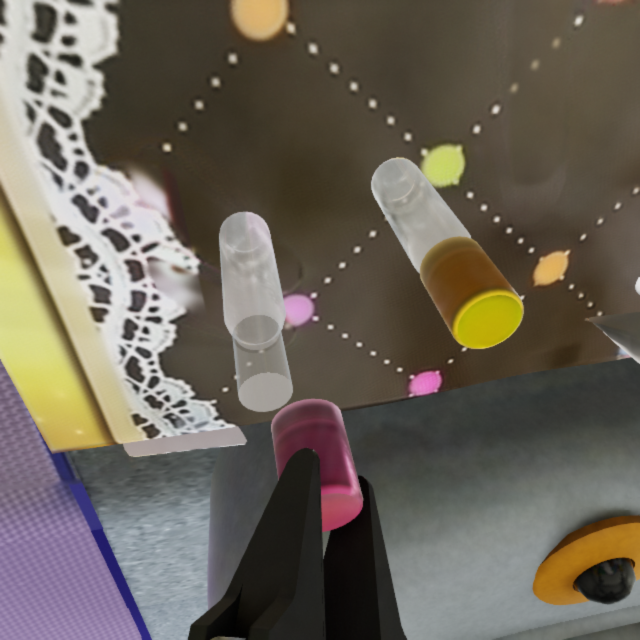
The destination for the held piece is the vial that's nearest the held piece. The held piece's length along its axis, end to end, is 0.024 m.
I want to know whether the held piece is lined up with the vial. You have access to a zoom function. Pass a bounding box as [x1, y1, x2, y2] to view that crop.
[150, 350, 350, 550]
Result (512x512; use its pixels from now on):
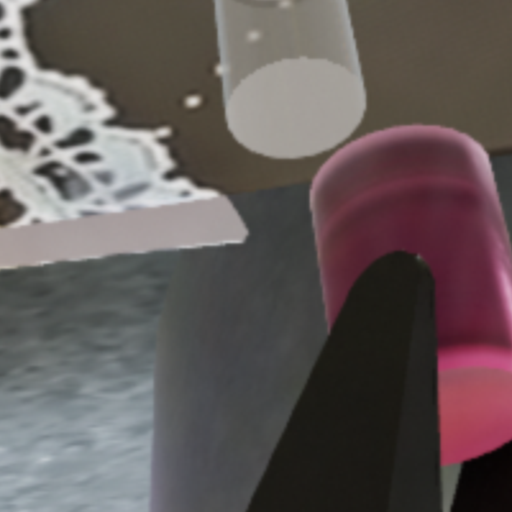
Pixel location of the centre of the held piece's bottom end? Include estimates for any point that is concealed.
(401, 185)
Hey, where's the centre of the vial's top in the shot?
(296, 109)
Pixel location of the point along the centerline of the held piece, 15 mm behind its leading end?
(429, 326)
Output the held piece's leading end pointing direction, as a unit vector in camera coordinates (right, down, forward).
[-0.18, -0.66, 0.73]
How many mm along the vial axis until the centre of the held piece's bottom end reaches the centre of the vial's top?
3 mm
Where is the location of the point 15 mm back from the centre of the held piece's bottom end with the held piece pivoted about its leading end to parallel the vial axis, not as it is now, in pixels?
(430, 319)
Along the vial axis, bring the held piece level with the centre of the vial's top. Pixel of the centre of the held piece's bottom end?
(395, 159)
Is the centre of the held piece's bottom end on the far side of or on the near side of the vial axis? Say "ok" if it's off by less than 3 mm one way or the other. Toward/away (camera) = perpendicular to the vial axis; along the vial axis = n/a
far side
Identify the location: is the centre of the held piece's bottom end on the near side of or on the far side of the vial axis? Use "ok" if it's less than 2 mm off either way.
far side
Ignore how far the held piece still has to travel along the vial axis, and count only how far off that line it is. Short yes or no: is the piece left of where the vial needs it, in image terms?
No
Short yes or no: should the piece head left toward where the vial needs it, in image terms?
Yes
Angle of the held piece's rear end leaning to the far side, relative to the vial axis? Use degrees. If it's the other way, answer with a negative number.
4
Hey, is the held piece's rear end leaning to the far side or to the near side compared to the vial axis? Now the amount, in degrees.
4 deg to the far side
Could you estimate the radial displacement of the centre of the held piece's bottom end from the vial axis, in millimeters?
12
